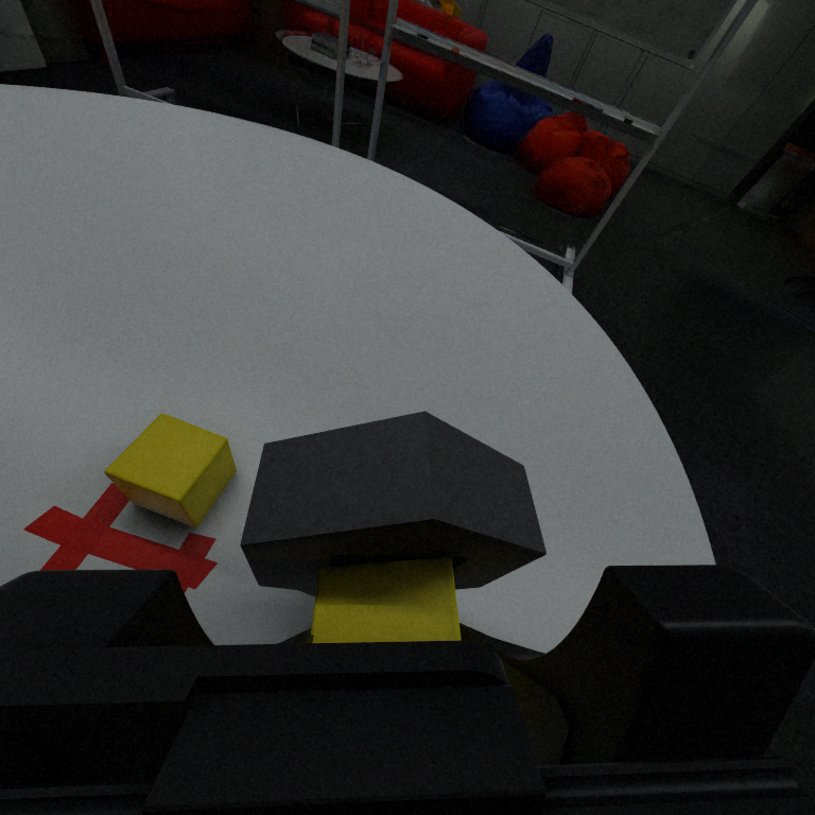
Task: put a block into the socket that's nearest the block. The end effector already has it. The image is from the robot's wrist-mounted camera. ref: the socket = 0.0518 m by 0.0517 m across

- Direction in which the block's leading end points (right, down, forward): [-0.04, -0.71, 0.70]
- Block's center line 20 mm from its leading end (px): (392, 639)
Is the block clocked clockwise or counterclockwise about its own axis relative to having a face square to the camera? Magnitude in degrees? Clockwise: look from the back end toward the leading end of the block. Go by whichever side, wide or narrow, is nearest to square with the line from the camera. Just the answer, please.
Counterclockwise, 6.4°
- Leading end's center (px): (392, 583)
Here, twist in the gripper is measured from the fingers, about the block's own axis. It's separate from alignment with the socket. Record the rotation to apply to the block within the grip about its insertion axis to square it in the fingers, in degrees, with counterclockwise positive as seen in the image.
-7.7°
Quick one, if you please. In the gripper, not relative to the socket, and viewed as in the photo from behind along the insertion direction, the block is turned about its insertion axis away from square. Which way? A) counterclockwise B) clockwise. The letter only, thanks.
A
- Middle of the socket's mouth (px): (389, 572)
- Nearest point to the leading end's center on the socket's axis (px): (390, 583)
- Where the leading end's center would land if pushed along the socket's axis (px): (391, 572)
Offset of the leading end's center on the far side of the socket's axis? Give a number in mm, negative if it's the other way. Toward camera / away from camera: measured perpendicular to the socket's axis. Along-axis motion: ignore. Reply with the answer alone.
1
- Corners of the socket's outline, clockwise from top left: (331, 554), (469, 557), (431, 584), (324, 584)
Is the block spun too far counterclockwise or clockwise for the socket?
Counterclockwise
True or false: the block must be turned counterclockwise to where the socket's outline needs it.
False
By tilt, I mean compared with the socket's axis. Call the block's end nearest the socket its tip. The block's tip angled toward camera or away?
away
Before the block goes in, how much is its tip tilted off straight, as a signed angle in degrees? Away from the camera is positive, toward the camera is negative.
+8.1°
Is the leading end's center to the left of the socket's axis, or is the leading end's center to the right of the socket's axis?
Right
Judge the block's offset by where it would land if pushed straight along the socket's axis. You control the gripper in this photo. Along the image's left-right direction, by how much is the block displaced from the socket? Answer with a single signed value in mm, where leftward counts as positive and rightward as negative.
-1 mm
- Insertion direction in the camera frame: [-0.04, -0.80, 0.60]
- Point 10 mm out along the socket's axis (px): (390, 598)
